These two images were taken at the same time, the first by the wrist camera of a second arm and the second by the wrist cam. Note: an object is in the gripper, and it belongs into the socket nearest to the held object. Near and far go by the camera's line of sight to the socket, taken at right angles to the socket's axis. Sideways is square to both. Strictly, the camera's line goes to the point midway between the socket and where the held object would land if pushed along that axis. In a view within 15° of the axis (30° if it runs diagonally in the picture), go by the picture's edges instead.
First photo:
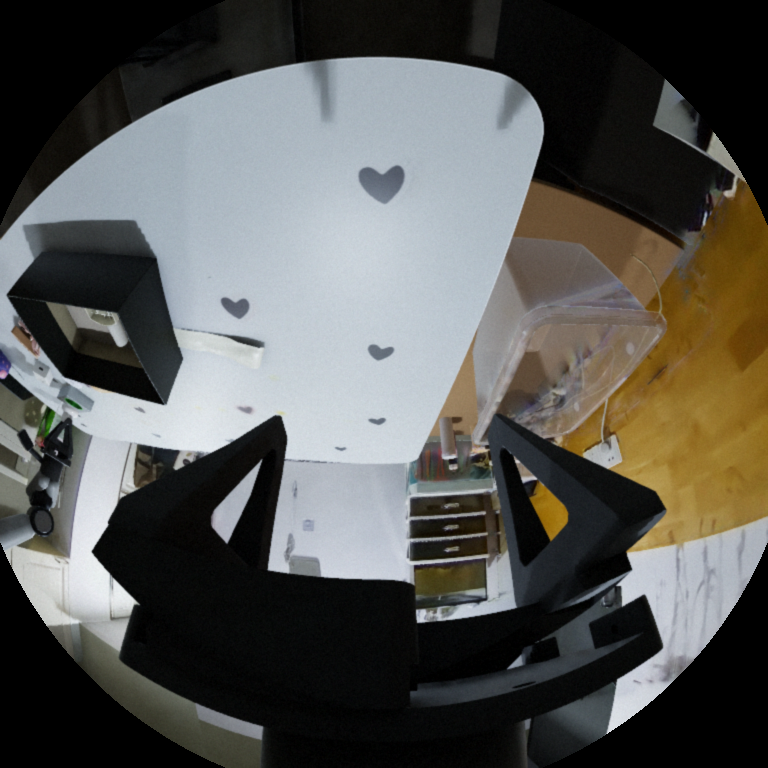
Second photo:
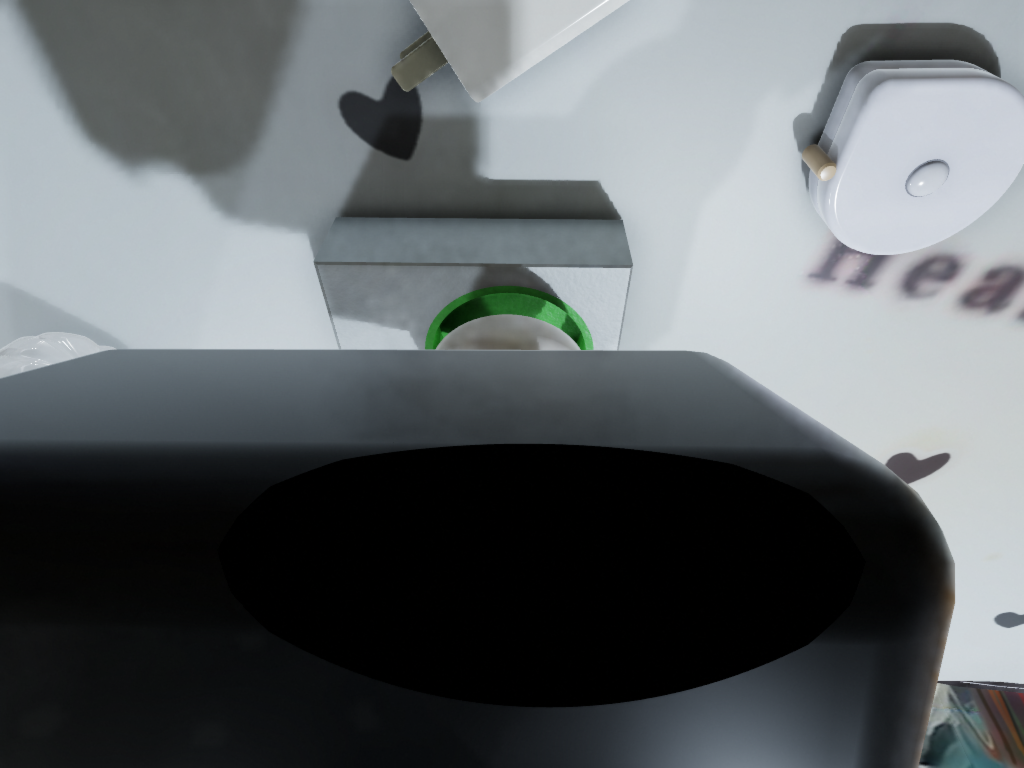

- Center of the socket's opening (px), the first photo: (73, 404)
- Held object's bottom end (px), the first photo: (70, 408)
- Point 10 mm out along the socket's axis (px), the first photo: (72, 407)
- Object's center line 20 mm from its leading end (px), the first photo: (67, 416)
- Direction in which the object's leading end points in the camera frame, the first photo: [-0.01, -0.84, 0.54]
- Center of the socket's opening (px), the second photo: (509, 355)
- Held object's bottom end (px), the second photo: (508, 376)
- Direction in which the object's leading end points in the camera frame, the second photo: [0.03, -0.69, 0.72]
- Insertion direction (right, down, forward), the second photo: [0.03, -0.70, 0.71]
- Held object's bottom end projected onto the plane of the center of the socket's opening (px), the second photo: (510, 348)
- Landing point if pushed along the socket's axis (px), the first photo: (72, 403)
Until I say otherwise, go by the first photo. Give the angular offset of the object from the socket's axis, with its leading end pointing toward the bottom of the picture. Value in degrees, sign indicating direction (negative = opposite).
0.9
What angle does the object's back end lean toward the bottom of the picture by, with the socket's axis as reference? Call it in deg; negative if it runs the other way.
-0.9
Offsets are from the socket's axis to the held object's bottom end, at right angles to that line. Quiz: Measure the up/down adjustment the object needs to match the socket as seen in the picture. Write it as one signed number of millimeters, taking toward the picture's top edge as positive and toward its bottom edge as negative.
-2.9 mm
